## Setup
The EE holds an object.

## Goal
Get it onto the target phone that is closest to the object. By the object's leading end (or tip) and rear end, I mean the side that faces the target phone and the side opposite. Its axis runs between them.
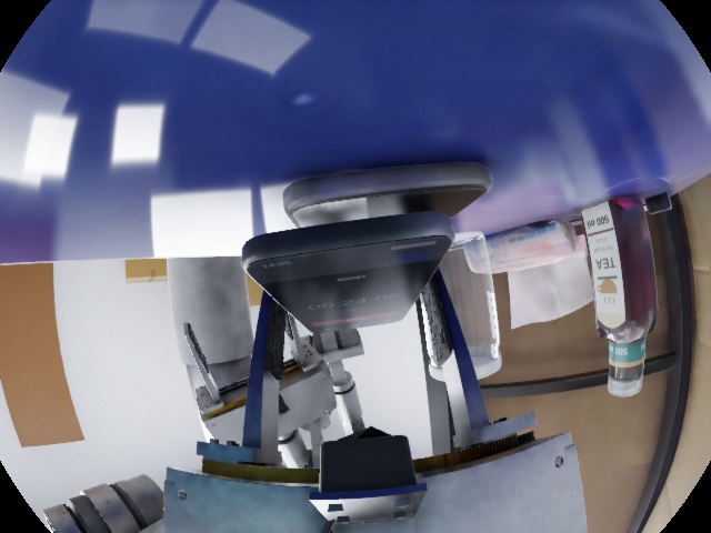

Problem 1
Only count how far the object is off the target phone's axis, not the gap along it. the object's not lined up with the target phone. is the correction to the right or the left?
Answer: to the right

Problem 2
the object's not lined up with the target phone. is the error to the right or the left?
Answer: to the left

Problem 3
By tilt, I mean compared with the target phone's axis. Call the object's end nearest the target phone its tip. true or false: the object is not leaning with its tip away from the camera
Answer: false

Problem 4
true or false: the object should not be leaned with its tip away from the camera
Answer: true
